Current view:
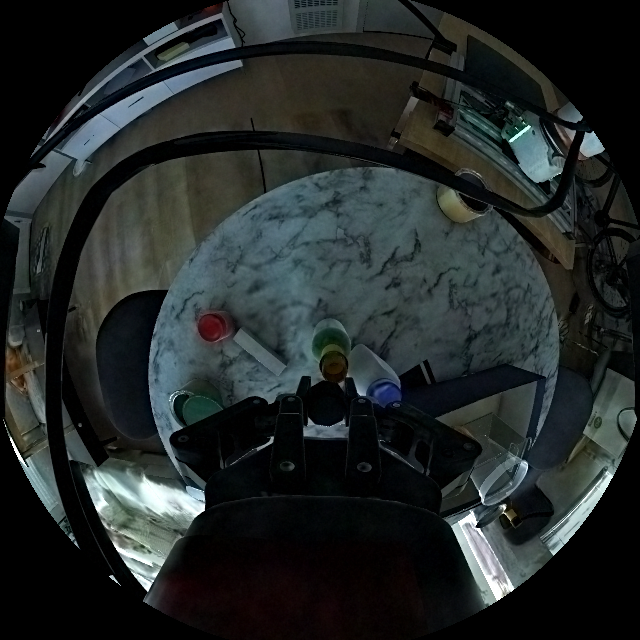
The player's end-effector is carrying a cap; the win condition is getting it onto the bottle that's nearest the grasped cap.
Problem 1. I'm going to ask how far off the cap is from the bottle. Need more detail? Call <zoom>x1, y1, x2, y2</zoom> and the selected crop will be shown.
<zoom>280, 330, 380, 430</zoom>
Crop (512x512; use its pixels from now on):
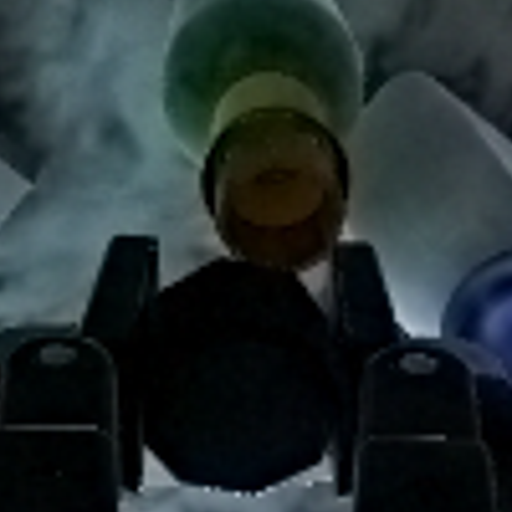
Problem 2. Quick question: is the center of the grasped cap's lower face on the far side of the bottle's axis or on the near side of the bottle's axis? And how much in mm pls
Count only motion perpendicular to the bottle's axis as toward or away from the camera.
far side, 5.0 mm
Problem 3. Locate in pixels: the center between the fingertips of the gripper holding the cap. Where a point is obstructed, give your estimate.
(238, 298)
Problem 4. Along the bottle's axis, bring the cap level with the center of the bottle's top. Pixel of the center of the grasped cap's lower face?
(234, 251)
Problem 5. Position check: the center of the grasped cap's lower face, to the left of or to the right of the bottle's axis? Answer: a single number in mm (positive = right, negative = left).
-8.1
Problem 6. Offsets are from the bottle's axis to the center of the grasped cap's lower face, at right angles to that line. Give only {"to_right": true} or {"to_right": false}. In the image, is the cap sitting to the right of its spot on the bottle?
{"to_right": false}
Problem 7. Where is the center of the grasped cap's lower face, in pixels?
(237, 337)
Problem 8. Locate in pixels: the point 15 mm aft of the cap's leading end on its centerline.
(237, 391)
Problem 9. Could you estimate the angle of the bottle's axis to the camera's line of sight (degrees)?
21 degrees
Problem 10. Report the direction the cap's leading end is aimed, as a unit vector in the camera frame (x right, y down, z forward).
[0.03, -0.16, 0.99]
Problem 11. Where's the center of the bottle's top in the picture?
(281, 219)
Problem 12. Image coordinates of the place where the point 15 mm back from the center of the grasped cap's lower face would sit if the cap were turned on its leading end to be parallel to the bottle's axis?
(238, 389)
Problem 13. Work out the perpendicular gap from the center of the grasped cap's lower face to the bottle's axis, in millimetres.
9.5 mm
